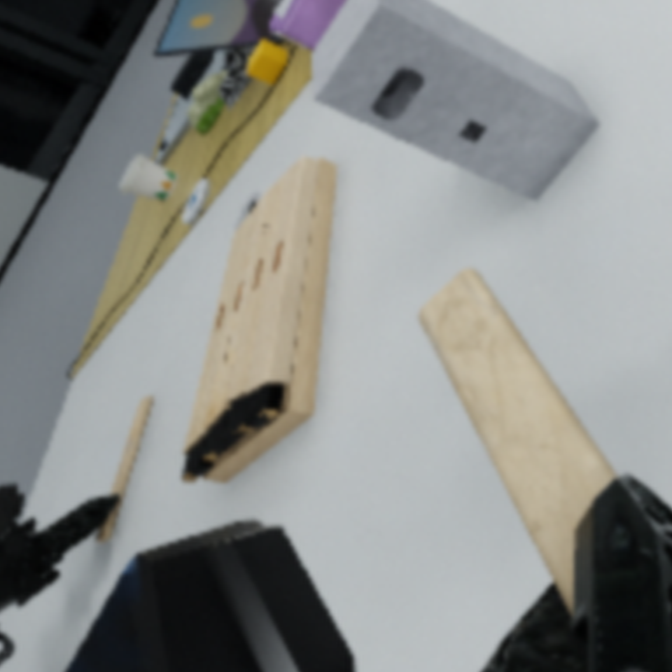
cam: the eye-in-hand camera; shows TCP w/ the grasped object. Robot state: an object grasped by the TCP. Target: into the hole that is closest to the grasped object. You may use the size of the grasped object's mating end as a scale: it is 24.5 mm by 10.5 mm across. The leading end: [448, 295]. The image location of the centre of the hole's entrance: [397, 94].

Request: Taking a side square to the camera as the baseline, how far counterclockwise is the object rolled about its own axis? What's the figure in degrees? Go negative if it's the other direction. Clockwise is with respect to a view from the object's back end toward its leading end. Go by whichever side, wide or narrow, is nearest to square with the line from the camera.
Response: 14
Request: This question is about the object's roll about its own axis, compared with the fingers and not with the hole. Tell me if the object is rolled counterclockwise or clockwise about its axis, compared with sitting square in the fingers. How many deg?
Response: 20 degrees clockwise
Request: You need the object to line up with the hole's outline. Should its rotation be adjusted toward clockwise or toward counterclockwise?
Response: It should be adjusted toward counterclockwise.
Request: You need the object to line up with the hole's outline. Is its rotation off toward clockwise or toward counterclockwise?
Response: It's off toward clockwise.
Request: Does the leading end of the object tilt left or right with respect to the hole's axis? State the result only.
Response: Left
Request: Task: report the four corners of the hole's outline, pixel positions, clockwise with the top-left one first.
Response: [401, 64], [428, 78], [394, 123], [367, 111]
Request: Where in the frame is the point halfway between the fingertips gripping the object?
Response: [601, 533]
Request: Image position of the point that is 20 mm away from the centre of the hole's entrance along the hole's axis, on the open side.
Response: [403, 116]
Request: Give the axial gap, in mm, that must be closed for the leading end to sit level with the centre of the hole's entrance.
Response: Can't tell exactly from this far: roughly 106 to 140 mm. A closer look would help.
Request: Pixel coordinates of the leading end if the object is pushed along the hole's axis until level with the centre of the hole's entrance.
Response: [397, 95]
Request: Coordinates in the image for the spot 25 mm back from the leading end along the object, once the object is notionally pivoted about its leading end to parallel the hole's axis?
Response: [465, 358]
